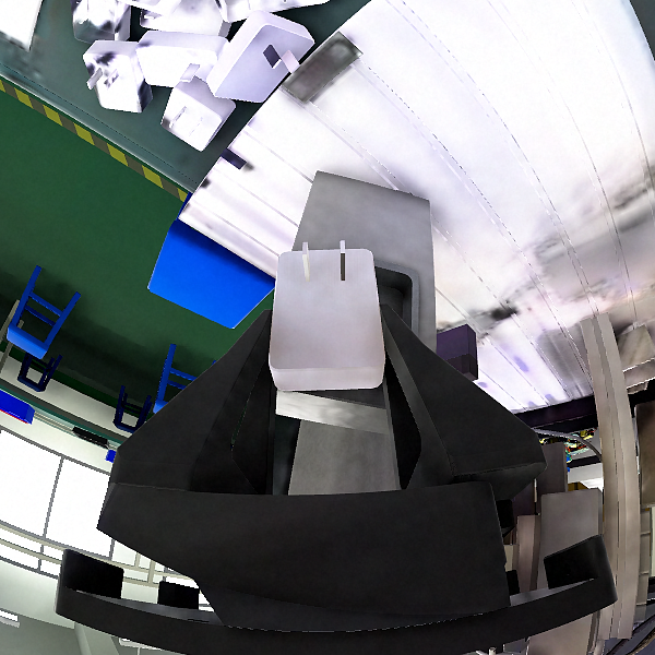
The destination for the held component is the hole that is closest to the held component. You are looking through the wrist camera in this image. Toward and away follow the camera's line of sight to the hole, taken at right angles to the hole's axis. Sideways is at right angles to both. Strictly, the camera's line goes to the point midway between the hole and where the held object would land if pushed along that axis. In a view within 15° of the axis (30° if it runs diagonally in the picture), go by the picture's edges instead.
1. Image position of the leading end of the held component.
[327, 325]

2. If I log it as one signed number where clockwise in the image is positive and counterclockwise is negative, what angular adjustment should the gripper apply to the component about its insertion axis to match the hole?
9°

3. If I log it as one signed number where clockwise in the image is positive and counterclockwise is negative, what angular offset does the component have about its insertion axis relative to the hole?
-9°

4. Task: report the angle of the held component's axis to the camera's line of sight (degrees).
35

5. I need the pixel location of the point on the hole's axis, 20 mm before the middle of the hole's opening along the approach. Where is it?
[380, 287]

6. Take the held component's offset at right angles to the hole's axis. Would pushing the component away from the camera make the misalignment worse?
No

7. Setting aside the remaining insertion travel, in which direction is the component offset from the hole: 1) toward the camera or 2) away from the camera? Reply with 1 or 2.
1

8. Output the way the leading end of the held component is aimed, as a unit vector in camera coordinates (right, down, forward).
[0.02, 0.53, 0.85]

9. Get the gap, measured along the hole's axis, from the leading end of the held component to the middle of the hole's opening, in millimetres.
11

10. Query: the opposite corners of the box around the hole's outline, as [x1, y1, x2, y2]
[309, 255, 412, 384]

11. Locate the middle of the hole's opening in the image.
[367, 314]

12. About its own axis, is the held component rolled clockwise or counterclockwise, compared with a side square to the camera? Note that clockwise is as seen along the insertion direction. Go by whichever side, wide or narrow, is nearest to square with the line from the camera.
Clockwise

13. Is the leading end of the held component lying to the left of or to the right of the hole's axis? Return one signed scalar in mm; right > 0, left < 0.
-13
